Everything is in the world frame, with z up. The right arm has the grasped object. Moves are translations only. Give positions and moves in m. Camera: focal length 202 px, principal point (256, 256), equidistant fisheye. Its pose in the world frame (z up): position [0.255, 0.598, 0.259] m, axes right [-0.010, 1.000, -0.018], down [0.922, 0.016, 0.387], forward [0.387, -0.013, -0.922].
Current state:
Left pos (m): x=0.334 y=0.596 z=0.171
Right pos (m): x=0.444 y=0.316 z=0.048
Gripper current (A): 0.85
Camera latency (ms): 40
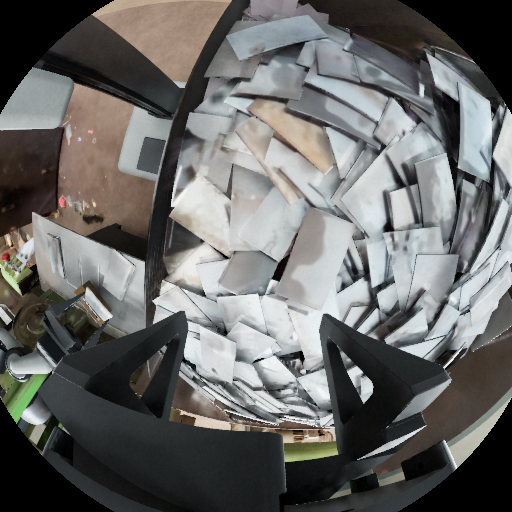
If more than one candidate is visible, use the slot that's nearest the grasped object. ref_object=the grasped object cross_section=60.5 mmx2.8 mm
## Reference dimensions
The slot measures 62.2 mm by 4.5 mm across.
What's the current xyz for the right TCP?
x=0.444 y=0.316 z=0.048

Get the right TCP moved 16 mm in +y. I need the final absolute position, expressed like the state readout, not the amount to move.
x=0.444 y=0.332 z=0.048
